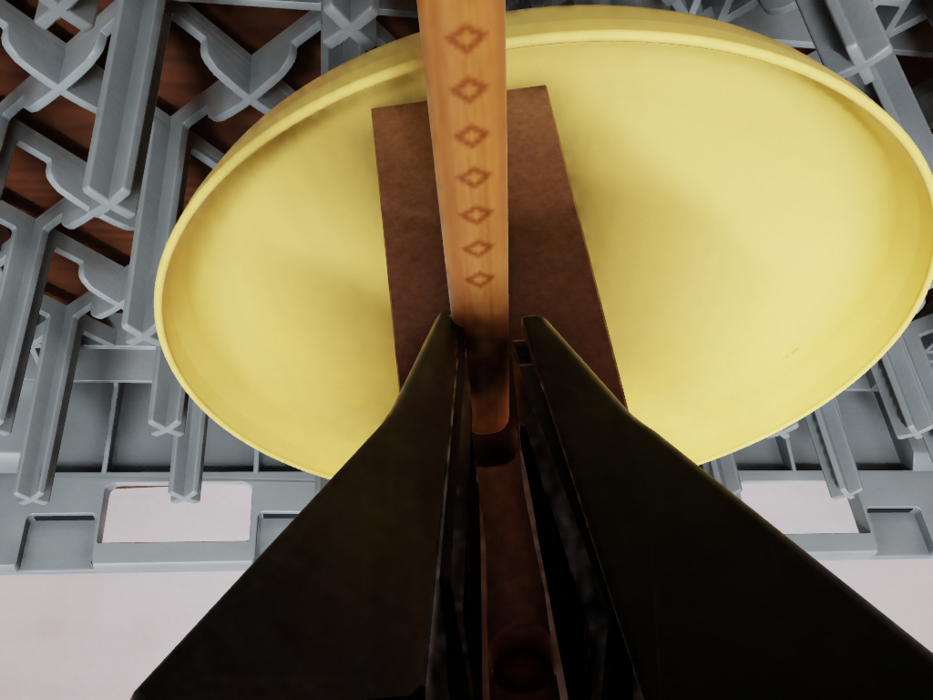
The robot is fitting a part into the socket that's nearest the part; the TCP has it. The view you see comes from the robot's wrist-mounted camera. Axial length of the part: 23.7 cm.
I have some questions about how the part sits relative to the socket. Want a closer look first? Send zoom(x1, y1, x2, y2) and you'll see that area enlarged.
zoom(420, 340, 600, 520)
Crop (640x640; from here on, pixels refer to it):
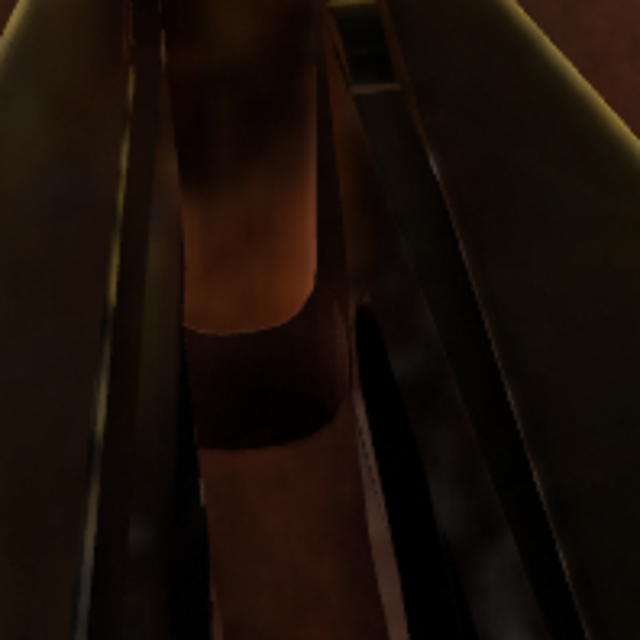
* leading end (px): (233, 272)
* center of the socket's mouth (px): (244, 355)
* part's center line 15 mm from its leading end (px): (223, 91)
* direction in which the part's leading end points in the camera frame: [0.05, 0.54, 0.84]
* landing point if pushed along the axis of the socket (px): (236, 306)
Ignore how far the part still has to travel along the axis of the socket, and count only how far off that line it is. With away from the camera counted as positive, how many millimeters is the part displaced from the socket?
2.5 mm
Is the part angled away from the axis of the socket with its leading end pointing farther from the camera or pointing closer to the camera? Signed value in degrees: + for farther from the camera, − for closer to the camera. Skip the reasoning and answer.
0
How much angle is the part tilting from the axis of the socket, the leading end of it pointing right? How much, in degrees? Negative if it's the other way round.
-1
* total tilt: 1°
